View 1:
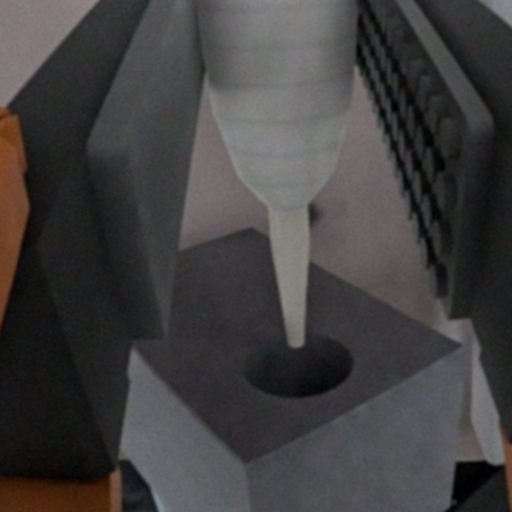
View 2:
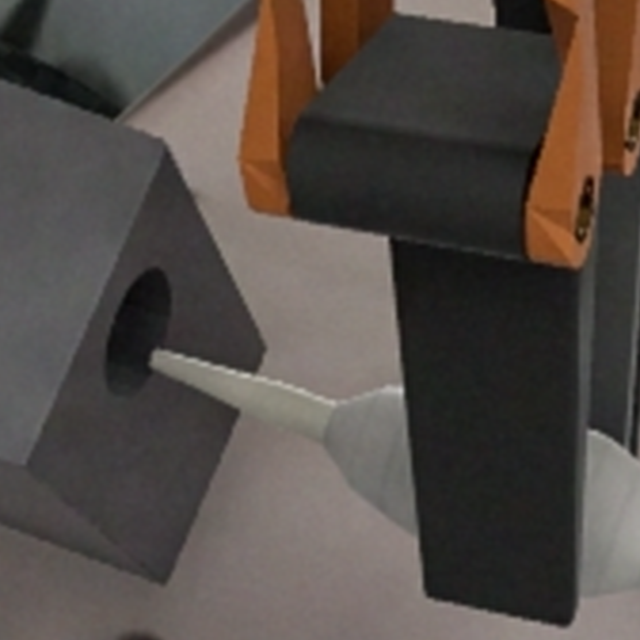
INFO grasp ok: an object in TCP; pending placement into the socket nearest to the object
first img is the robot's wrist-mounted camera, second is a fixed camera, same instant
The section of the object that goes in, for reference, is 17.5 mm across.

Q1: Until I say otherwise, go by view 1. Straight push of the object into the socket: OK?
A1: No. Shift the object 3.0 mm nearer to the camera. Then push it straight in.
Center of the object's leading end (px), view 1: [296, 343]
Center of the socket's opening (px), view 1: [297, 363]
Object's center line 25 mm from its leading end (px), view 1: [289, 219]
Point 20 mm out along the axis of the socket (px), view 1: [292, 267]
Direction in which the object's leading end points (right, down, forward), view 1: [0.04, 0.97, 0.25]
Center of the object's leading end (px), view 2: [154, 358]
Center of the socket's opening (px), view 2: [138, 335]
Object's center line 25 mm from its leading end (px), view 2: [313, 417]
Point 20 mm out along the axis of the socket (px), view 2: [267, 383]
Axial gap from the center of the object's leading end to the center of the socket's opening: 2.5 mm
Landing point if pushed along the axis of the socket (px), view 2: [139, 352]
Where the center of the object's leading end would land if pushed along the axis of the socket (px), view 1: [296, 354]
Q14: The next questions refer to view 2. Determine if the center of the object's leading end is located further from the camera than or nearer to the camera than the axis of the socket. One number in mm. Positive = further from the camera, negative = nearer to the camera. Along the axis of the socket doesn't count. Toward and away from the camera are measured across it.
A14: +2.0
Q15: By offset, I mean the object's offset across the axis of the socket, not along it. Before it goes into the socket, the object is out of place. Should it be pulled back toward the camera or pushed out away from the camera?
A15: Pulled back
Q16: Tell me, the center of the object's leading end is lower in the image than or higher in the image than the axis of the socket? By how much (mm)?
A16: Lower, 2.2 mm
